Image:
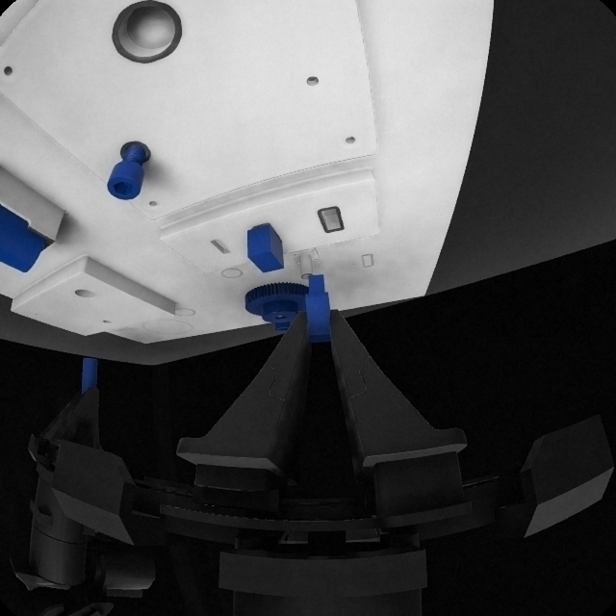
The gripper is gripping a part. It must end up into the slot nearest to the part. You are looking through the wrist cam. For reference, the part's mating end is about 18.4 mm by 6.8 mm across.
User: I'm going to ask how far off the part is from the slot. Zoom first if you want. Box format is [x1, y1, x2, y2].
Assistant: [180, 150, 410, 380]
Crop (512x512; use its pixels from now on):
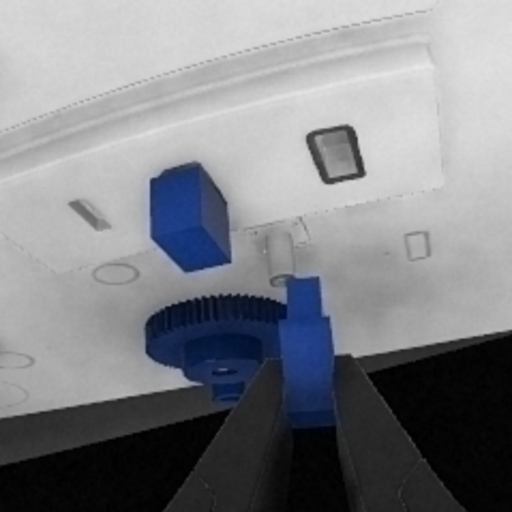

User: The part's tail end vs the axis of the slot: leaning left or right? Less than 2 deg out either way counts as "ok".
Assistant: left

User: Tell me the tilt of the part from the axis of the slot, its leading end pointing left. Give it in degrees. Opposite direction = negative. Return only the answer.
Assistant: -3

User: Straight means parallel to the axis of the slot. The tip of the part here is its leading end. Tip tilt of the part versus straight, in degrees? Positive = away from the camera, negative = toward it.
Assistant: +7°

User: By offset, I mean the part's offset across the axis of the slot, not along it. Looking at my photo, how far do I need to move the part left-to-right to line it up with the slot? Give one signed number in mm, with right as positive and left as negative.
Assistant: +11 mm

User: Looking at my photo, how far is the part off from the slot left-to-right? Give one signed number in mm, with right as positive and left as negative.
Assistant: -11 mm

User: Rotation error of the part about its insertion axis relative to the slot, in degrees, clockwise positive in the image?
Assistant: +8

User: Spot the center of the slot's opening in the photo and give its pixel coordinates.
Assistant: (337, 156)

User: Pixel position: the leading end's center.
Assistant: (306, 300)

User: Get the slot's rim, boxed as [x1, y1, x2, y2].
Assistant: [313, 129, 359, 180]

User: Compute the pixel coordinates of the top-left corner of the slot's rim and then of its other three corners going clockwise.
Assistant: (313, 136), (345, 129), (359, 174), (329, 180)

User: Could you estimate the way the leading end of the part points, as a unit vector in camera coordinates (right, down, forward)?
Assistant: [-0.03, -0.90, 0.43]

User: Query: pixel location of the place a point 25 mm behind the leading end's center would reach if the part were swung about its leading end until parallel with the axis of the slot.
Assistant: (320, 415)

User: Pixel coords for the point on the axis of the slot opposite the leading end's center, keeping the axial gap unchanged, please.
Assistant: (360, 294)

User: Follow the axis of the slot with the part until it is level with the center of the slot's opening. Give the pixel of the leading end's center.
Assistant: (288, 161)
